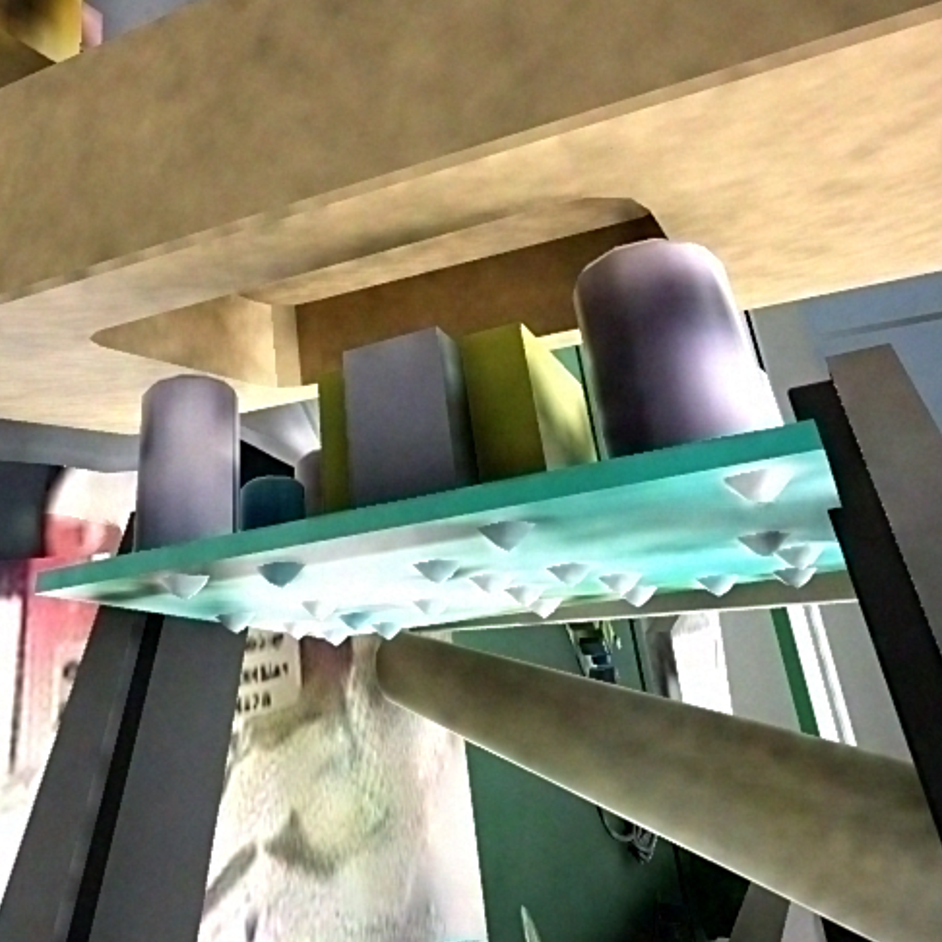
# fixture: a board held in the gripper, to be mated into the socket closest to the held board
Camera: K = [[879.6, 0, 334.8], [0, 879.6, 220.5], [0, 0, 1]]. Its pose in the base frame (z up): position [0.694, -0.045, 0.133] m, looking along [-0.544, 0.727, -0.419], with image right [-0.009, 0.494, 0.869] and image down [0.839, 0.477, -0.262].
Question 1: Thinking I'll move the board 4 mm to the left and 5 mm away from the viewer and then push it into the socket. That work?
No. Swing the board's back end 10 degrees away from the viewer, pivoting on its leading end. Then make that move, and slide it straight in.
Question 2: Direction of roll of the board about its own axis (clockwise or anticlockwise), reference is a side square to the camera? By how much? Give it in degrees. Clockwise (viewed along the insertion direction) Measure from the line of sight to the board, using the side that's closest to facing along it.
anticlockwise, 19 degrees
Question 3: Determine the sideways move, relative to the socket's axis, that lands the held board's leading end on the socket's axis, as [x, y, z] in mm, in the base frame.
[-0.7, 3.2, -5.7]
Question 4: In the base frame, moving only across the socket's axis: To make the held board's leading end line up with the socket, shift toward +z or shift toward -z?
-z
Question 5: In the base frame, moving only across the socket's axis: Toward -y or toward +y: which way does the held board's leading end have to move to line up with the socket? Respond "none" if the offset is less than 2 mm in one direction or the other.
+y
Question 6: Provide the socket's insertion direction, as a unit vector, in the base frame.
[-0.98, -0.22, 0.00]
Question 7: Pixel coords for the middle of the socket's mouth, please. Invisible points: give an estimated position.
x=406, y=318
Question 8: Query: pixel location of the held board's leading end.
x=459, y=380
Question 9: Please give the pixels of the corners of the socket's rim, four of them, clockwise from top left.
x=62, y=337, x=638, y=181, x=707, y=301, x=283, y=391
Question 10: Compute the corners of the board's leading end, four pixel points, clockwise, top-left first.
x=118, y=383, x=709, y=213, x=767, y=378, x=321, y=473
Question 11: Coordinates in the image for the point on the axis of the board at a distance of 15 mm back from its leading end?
x=484, y=559
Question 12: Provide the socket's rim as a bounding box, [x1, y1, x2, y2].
[62, 181, 707, 391]
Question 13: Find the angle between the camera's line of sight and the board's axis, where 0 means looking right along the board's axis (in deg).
69 degrees
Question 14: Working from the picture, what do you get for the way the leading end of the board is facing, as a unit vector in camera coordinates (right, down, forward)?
[-0.06, -0.85, 0.53]
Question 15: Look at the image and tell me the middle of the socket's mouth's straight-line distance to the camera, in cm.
8.6 cm
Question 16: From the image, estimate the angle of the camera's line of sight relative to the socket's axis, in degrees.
75 degrees
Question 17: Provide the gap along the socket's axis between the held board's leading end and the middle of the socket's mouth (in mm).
8 mm
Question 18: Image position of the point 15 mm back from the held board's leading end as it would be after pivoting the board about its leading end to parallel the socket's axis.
x=487, y=561
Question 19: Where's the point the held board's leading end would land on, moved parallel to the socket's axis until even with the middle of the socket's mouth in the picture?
x=447, y=298
